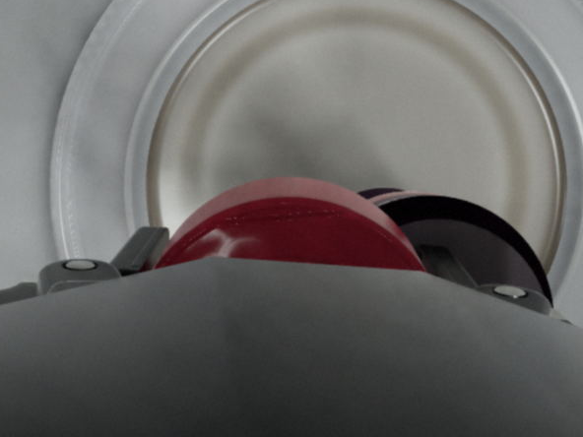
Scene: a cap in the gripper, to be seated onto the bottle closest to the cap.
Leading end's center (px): (288, 316)
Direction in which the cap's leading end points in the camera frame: [0.02, -0.11, 0.99]
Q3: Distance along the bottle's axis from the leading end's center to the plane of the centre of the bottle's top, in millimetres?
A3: Unclear when looking along the axis: roughly 12 to 30 mm. A side view would help.
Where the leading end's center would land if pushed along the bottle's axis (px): (289, 302)
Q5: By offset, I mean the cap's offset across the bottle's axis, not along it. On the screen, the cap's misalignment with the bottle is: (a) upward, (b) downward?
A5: (a) upward
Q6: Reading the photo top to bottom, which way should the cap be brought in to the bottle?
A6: Toward the bottom
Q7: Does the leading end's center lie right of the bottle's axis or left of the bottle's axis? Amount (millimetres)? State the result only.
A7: Left, 28.7 mm
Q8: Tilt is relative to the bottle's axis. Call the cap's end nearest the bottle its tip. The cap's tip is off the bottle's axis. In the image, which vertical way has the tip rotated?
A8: Up
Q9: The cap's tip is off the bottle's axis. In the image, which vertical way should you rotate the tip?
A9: Down
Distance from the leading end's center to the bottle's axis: 29.1 mm
